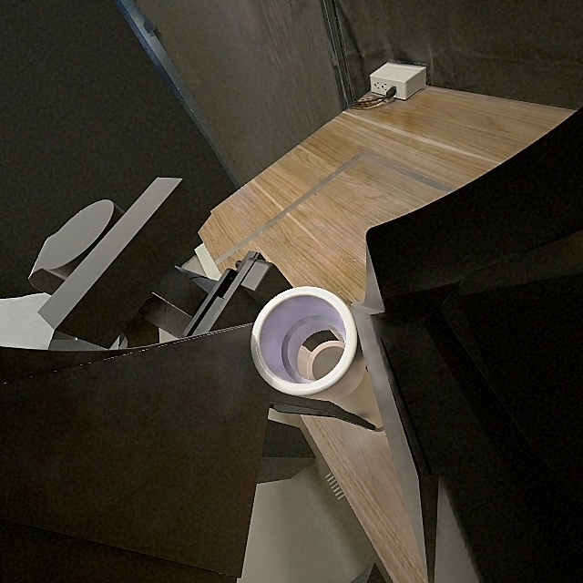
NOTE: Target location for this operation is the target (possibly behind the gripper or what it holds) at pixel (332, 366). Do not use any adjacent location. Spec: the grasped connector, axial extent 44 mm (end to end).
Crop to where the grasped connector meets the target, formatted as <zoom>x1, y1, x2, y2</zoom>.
<zoom>210, 270, 380, 440</zoom>
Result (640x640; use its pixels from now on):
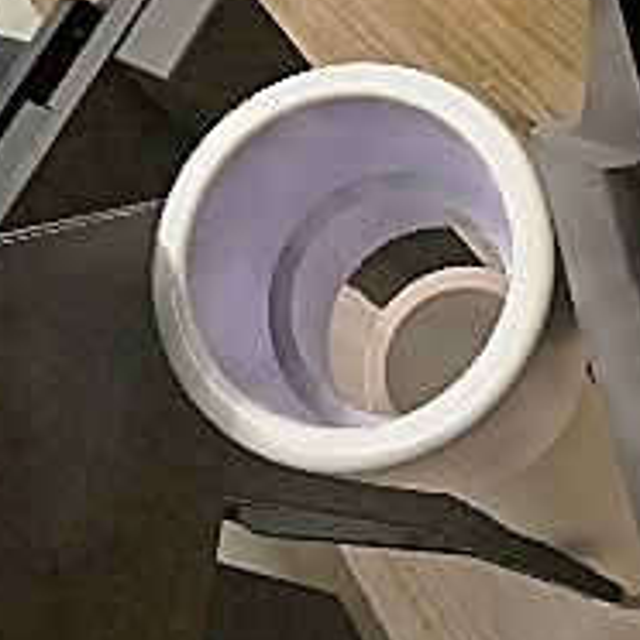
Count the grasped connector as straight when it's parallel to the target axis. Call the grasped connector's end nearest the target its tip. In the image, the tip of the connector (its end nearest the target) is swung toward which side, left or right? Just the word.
left
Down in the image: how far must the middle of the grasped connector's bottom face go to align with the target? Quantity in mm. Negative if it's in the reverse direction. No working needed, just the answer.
-0.2
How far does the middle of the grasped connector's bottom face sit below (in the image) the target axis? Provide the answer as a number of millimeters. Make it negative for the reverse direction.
0.2
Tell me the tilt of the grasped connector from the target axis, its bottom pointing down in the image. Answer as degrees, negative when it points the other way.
-8
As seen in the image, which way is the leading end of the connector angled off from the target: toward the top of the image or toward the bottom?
top
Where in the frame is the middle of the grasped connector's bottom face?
(440, 339)
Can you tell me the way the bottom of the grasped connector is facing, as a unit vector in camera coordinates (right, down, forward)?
[0.30, 0.39, 0.87]
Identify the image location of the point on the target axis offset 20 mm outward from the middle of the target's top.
(418, 316)
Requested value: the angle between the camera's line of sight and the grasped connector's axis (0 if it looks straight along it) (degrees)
14
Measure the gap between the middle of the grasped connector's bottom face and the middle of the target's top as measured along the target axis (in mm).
11.4
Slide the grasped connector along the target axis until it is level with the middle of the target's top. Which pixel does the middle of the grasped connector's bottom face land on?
(464, 366)
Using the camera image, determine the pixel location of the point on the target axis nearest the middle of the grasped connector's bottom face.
(438, 338)
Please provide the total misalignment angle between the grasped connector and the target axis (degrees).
9
